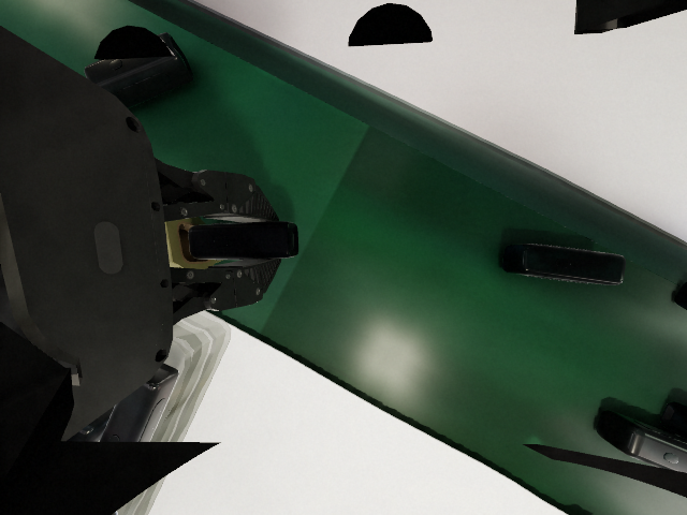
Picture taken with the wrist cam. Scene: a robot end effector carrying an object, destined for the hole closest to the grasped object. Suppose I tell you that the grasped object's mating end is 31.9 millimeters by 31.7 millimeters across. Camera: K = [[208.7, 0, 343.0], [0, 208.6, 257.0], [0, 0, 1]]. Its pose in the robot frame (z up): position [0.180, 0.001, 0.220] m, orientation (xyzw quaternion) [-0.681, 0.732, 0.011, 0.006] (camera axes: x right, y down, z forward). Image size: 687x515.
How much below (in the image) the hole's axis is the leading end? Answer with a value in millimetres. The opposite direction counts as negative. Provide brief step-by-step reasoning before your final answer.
Leading end at (200, 242), hole at (195, 243)
Gap along the axis ≈ 5.0 mm
Pushed straight in, it lands at (195, 243)
Its miss has a component of 0.2 px up in the image
Scale that way ≈ 1.06 px/mm
Offset = 0.2 / 1.06 = 0.2 mm
So: -0.2
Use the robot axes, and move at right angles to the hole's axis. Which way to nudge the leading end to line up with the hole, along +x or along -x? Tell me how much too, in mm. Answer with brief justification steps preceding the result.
Move down in the image ≈ 0.2 mm, along [-0.98, -0.10, -0.18]
Move farther from the camera ≈ -0.1 mm, along [0.18, 0.02, -0.98]
x: 0.2 × -0.98 + -0.1 × 0.18 = -0.2 mm
So: 0.2 mm -x
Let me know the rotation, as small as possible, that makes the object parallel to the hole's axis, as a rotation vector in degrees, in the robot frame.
[9, 1, 9]
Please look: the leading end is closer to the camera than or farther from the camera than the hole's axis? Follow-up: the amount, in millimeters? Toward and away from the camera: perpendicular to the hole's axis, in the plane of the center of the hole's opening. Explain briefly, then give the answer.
Leading end at (200, 242), hole at (195, 243)
Gap along the axis ≈ 5.0 mm
Pushed straight in, it lands at (195, 243)
Its miss has a component of 0.1 px farther from the camera
Scale that way ≈ 0.72 px/mm
Offset = 0.1 / 0.72 = 0.1 mm
So: 0.1 mm farther
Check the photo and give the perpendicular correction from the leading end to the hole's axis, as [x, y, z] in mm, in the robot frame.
[-0.2, 0.0, 0.1]
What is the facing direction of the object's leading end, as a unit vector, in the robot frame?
[0.06, 0.99, -0.15]
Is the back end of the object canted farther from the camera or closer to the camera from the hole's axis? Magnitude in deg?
10° closer
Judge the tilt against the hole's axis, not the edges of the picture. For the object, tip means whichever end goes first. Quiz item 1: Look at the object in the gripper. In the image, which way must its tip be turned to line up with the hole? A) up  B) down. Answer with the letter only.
B
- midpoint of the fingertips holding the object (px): (266, 240)
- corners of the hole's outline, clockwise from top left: (177, 222), (205, 227), (211, 261), (184, 262)
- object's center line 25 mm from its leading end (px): (223, 241)
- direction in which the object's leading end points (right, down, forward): [-0.98, 0.01, 0.18]
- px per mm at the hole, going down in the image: 1.1
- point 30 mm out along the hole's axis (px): (225, 238)
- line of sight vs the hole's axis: 55°
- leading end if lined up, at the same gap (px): (200, 242)
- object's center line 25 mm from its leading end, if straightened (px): (225, 237)
